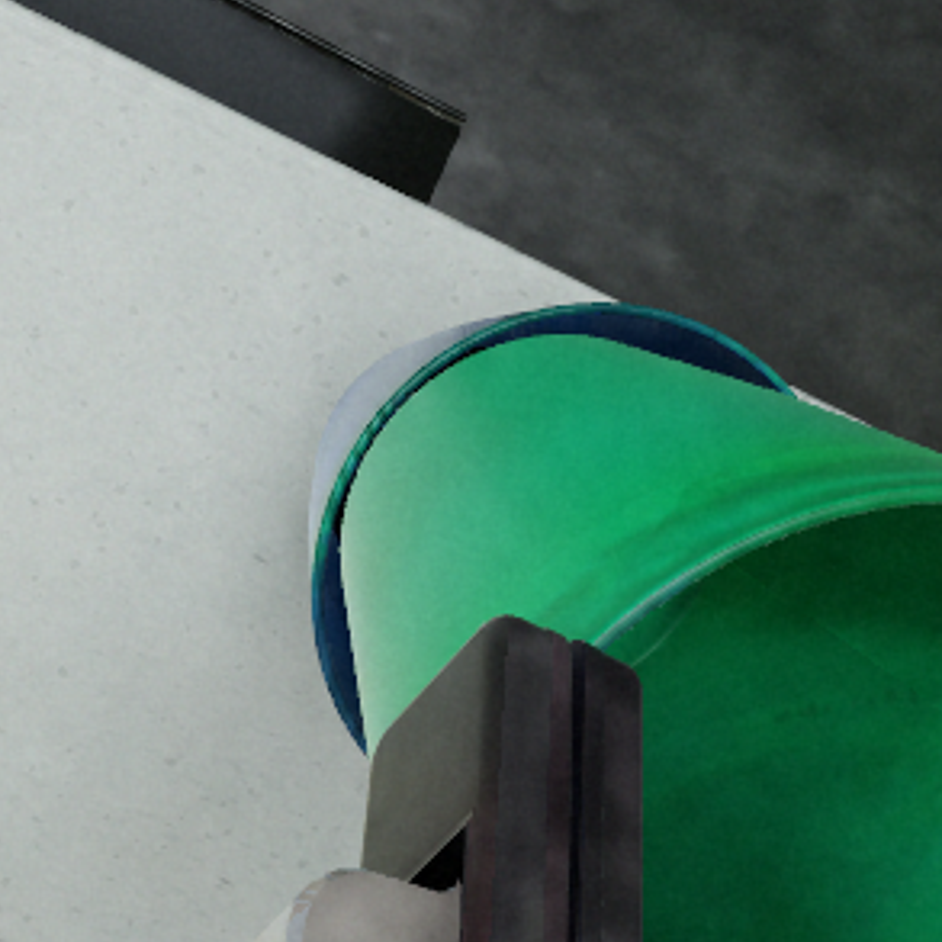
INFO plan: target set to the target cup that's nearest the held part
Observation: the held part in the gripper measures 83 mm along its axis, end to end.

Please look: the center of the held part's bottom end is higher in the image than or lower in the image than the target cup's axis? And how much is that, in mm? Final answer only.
14 mm higher
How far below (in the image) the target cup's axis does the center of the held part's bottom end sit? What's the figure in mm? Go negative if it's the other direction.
-14
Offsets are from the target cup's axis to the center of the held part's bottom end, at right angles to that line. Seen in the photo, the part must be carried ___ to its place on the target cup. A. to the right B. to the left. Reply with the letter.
A
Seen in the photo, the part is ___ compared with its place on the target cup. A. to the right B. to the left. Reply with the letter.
B
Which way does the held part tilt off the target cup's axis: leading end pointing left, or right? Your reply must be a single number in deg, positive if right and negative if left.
-4.3
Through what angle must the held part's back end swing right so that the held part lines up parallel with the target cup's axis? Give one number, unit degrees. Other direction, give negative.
-4.3
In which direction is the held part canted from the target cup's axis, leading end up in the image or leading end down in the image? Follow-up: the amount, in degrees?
11.3° up
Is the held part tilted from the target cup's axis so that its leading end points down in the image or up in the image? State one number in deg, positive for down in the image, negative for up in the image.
-11.3
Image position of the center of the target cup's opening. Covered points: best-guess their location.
(590, 586)
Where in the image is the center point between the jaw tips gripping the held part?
(509, 709)
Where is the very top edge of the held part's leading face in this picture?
(554, 331)
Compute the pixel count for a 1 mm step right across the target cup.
6.9
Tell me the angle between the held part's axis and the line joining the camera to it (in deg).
31.3
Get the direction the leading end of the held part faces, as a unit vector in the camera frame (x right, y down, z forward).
[-0.30, -0.42, 0.86]
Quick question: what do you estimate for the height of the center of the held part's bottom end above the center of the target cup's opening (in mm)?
22
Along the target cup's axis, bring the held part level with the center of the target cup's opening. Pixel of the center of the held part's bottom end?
(493, 495)
